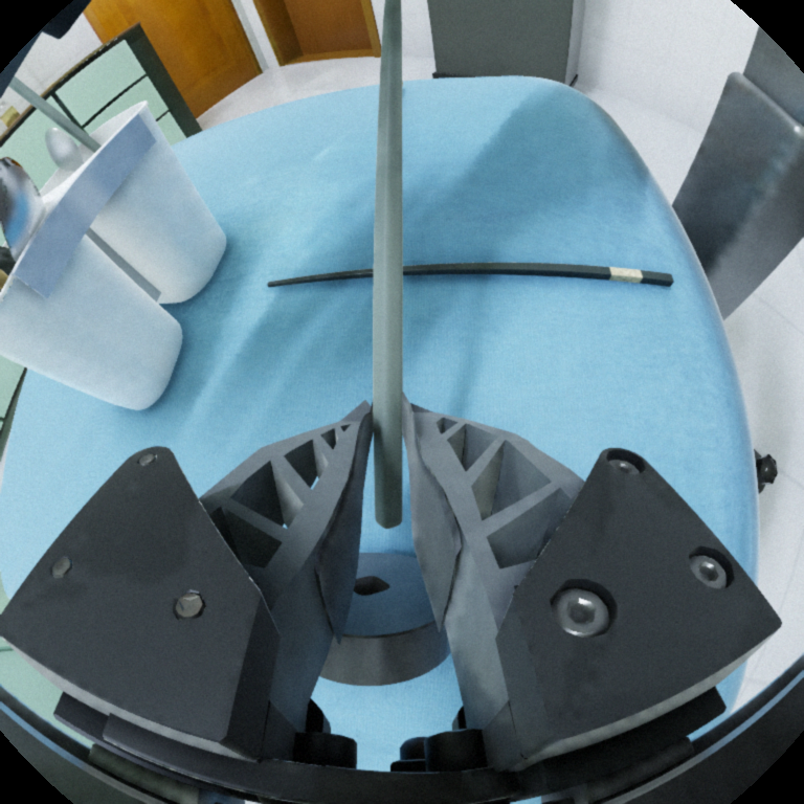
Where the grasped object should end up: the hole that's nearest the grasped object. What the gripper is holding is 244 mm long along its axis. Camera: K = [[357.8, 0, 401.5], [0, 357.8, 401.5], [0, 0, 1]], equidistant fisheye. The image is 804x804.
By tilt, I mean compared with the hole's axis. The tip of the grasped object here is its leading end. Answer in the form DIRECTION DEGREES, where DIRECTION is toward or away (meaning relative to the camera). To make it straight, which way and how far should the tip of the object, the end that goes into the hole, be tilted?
toward 12
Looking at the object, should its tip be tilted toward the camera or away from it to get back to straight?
toward
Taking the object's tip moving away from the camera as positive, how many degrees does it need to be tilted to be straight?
-12°
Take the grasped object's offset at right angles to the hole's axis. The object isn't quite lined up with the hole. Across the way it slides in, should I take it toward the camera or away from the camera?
away
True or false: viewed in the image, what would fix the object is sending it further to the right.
False
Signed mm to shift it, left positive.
6.6 mm
